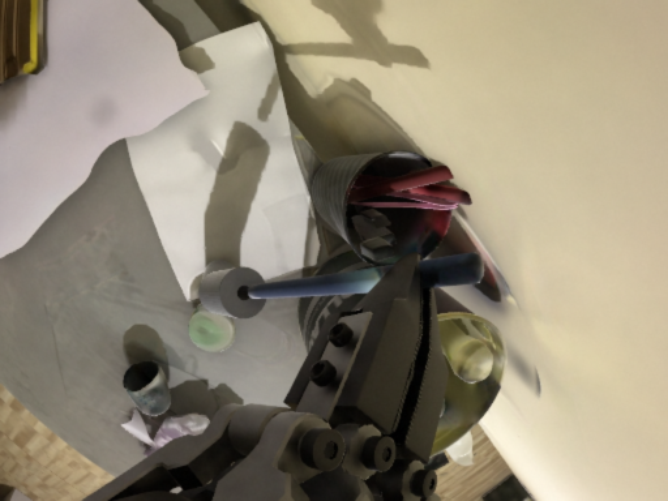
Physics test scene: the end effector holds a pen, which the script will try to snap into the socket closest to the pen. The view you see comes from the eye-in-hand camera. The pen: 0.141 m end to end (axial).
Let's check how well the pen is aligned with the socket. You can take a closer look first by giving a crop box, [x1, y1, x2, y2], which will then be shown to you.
[180, 230, 320, 370]
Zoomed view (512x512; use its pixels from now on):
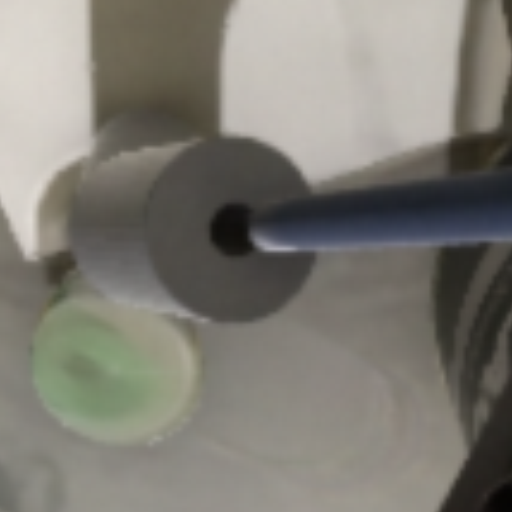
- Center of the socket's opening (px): [235, 230]
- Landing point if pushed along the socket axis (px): [245, 225]
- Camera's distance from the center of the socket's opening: 20.7 cm
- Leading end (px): [269, 225]
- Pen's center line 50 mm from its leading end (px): [429, 211]
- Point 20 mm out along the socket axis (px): [282, 230]
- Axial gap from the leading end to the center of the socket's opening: 0.010 m
